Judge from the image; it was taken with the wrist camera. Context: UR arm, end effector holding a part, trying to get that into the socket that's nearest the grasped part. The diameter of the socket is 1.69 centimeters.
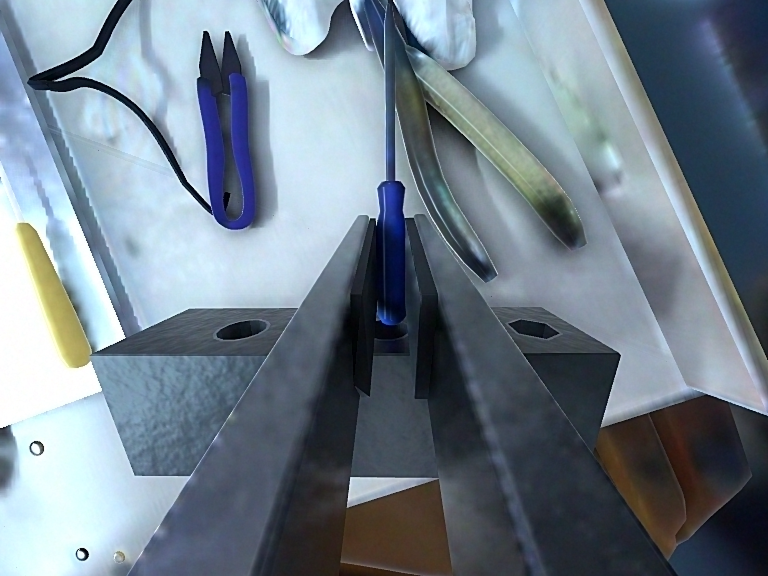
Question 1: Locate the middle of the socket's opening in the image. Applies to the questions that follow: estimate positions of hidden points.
(386, 328)
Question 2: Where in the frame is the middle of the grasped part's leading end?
(392, 320)
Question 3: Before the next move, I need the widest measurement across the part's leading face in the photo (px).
25
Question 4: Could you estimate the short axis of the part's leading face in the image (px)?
10
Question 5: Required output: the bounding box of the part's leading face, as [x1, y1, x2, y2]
[379, 316, 404, 326]
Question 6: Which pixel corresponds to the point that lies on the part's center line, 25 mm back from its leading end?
(391, 257)
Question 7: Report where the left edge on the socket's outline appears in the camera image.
(363, 328)
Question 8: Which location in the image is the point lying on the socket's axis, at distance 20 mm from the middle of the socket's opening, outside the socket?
(385, 276)
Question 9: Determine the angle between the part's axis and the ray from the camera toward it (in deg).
66
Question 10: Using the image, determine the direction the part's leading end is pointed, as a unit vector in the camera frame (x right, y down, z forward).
[0.01, 0.96, 0.29]
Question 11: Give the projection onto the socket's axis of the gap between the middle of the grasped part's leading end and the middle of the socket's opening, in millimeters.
0.8
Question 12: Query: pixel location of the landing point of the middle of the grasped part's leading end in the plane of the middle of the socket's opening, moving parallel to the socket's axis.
(392, 322)
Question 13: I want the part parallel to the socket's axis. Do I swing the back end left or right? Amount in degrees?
0°
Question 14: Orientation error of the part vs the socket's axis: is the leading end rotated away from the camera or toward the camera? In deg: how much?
1° away
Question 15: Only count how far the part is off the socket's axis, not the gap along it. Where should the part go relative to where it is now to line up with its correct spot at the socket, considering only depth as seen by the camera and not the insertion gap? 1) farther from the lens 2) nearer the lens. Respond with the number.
2
